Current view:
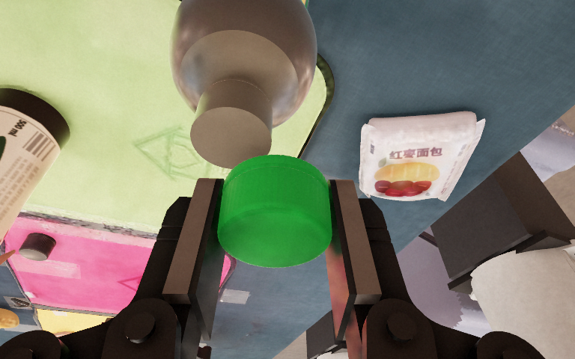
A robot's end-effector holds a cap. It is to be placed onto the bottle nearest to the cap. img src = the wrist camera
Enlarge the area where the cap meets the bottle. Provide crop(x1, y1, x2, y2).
crop(150, 30, 440, 320)
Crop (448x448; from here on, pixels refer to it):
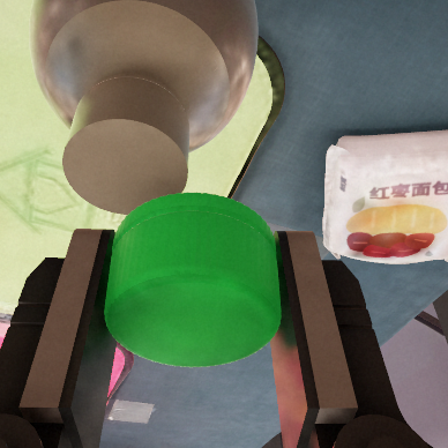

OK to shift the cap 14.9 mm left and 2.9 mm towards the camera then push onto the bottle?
Yes. It's already straight, so go ahead.

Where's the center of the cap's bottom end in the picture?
(194, 248)

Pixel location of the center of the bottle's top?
(125, 171)

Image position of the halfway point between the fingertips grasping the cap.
(194, 287)

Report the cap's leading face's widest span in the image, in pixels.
162 px

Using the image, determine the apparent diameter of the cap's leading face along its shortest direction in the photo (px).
105 px

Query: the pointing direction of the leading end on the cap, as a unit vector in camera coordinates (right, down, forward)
[0.00, -0.73, 0.68]

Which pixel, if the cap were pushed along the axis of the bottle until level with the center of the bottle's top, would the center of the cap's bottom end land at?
(196, 188)
